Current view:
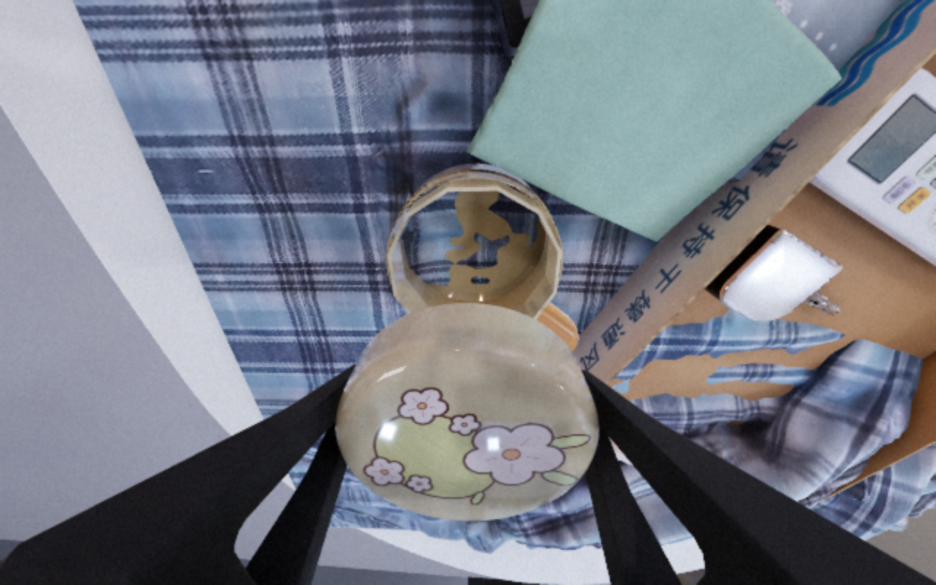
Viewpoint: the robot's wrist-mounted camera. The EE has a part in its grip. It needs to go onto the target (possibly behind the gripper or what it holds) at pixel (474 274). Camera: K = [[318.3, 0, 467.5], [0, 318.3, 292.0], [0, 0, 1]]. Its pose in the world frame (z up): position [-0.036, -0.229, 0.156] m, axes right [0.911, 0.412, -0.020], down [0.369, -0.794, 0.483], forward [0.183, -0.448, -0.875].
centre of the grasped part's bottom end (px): (467, 401)
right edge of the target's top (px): (560, 275)
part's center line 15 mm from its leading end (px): (466, 441)
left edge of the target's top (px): (388, 272)
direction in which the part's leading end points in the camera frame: [0.02, -0.47, 0.88]
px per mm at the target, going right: 2.5
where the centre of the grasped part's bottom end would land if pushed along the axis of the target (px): (469, 330)
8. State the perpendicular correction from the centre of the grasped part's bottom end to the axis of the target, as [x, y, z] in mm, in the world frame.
[-9.6, 25.6, 0.0]
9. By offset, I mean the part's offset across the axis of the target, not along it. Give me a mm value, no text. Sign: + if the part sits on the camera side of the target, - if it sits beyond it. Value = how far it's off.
-27.3
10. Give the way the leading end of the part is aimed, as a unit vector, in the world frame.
[0.00, -0.01, -1.00]
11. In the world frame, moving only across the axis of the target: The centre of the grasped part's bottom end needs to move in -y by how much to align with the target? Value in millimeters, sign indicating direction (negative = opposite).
-25.6
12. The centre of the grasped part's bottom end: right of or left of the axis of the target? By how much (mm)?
1.5 mm left
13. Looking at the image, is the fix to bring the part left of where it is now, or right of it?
The fix is to bring it right.
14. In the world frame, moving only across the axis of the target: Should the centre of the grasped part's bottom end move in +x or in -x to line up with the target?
-x
